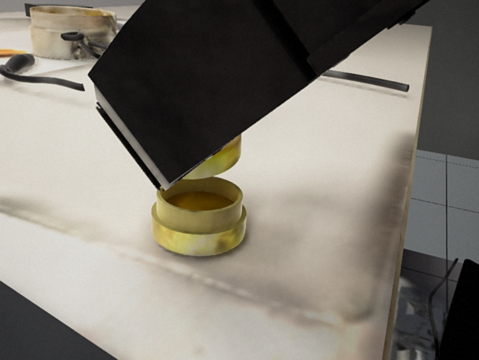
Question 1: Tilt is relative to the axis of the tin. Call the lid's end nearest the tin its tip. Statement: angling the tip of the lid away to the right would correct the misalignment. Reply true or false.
false
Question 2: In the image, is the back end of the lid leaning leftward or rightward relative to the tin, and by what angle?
Leftward, 4°
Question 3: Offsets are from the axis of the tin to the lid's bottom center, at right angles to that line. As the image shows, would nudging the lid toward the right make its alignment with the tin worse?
No
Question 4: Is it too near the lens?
No
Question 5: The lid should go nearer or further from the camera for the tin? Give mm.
Nearer, 6.9 mm.
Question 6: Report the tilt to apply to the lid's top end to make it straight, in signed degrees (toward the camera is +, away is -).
-12°
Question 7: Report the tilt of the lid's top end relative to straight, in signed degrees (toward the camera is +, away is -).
+12°
